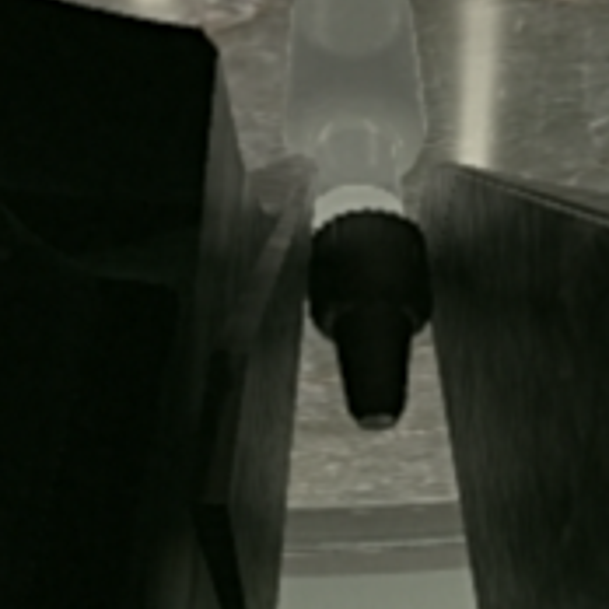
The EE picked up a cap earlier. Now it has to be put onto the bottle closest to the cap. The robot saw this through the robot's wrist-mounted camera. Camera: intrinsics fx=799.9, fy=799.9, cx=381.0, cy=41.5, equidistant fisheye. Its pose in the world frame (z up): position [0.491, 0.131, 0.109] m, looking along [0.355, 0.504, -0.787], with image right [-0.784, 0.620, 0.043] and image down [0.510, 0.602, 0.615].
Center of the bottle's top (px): x=356, y=215
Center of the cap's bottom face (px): x=367, y=244
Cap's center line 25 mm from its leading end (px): x=377, y=420
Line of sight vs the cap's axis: 53 degrees
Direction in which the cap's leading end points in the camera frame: [-0.05, -0.62, 0.78]
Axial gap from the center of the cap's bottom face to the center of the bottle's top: 1.3 mm
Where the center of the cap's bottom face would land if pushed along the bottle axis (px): x=367, y=236

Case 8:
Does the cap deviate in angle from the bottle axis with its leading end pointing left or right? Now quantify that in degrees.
Left, 1 degree

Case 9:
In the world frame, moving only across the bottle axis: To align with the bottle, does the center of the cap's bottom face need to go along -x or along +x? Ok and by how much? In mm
-x, 1.7 mm

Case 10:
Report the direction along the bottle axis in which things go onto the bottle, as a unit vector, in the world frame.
[0.00, 0.00, -1.00]

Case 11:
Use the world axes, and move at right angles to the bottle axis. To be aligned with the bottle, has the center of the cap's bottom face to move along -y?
Yes

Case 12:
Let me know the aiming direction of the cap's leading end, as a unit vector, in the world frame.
[0.00, -0.01, -1.00]

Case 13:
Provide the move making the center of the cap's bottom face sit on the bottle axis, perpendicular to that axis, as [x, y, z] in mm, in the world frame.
[-1.7, -4.2, 0.0]

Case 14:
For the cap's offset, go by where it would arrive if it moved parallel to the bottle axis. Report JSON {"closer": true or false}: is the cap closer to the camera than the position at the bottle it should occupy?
{"closer": false}

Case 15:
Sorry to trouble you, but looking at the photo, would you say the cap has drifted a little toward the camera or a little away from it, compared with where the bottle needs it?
away
